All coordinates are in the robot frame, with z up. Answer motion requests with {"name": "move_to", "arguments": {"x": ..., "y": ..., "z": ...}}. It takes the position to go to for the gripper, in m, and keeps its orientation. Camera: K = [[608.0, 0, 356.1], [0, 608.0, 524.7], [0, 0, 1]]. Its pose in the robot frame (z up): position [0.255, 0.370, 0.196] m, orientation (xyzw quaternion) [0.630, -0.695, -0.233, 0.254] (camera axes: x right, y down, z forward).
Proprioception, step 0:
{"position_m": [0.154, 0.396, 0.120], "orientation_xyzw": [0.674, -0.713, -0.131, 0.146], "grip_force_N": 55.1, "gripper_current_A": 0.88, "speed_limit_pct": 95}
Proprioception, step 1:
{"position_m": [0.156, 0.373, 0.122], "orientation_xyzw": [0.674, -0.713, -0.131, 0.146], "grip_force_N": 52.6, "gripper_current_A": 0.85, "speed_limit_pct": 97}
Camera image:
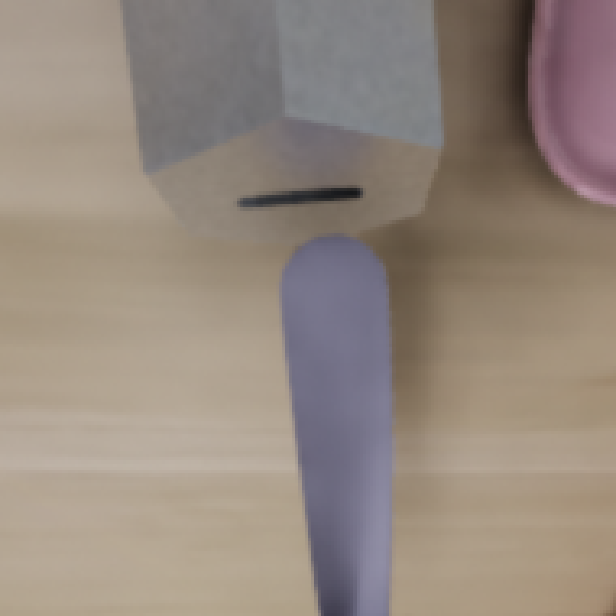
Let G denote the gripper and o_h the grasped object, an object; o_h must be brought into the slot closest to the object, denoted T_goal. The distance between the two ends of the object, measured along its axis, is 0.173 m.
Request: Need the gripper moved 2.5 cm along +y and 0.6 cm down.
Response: {"name": "move_to", "arguments": {"x": 0.156, "y": 0.398, "z": 0.116}}
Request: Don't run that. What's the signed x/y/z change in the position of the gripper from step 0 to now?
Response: [0.002, -0.023, 0.002]
